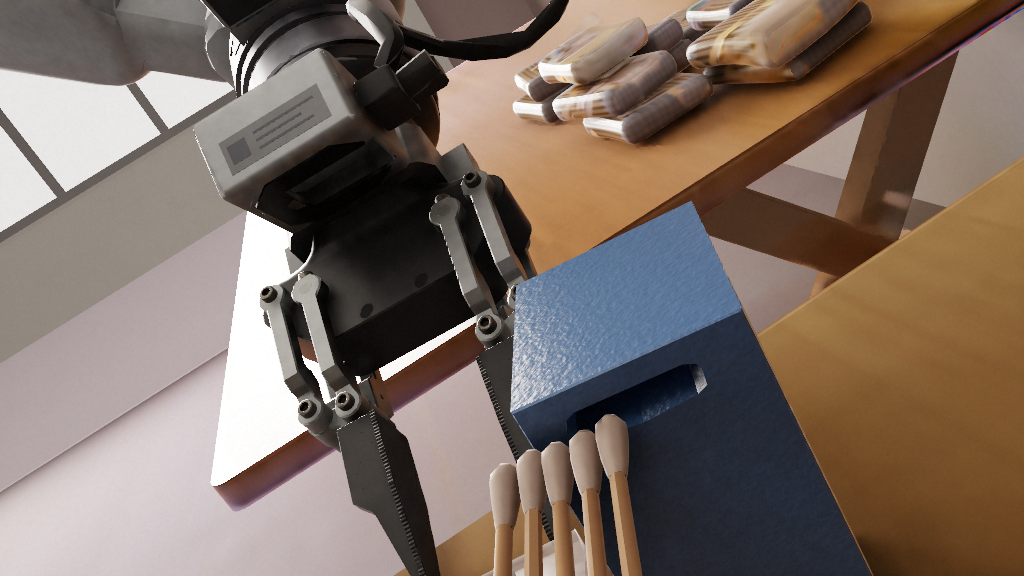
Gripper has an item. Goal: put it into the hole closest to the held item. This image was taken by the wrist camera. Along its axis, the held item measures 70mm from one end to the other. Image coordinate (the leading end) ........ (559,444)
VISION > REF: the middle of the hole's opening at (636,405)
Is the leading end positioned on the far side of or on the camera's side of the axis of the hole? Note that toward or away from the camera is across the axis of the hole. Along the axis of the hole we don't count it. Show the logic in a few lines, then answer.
Leading end at (559,444), hole at (636,405)
Gap along the axis ≈ 3.1 mm
Pushed straight in, it lands at (559,432)
Its miss has a component of 18.8 px away from the camera
Scale that way ≈ 5.92 px/mm
Offset = 18.8 / 5.92 = 3.2 mm
So: Far side
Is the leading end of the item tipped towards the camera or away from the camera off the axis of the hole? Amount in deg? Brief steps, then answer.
If it were straight, the item would be seen about 34° from end-on
It's seen about 34° from end-on
Its rear end leans 34 - 34 = 0°
So: 0 deg
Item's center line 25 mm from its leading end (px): (566,563)
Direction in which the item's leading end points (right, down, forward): [0.02, -0.41, 0.91]
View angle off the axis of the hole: 32 deg
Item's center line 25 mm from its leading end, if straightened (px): (565,563)
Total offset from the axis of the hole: 11.9 mm
